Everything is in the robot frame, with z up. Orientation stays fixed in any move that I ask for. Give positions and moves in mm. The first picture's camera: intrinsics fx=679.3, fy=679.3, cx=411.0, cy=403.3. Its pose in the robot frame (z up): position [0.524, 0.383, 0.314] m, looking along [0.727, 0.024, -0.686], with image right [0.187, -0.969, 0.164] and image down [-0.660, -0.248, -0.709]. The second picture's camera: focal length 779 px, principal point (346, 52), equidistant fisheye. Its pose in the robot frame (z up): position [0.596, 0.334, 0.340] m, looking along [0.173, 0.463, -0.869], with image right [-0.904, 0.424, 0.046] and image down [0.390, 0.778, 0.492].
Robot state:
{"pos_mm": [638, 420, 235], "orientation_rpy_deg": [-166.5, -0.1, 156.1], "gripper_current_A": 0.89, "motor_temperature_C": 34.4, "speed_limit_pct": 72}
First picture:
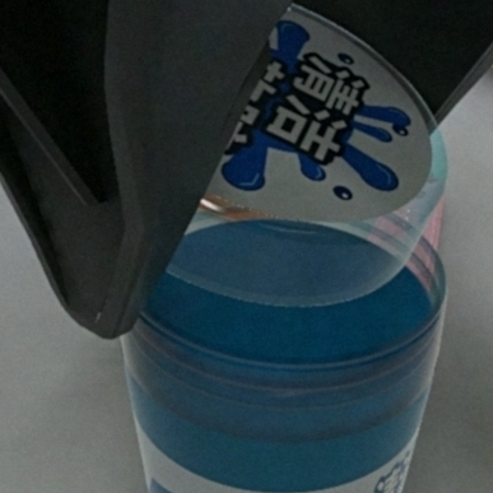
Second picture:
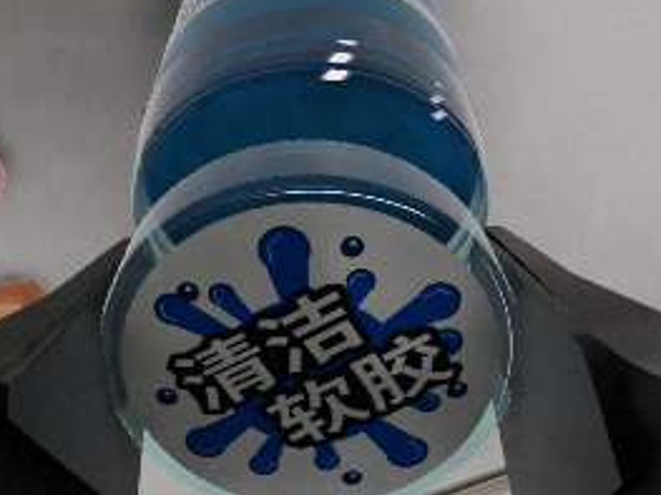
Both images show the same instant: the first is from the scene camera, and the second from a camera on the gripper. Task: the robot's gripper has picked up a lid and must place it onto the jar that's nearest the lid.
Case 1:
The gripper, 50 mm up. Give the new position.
[638, 420, 285]
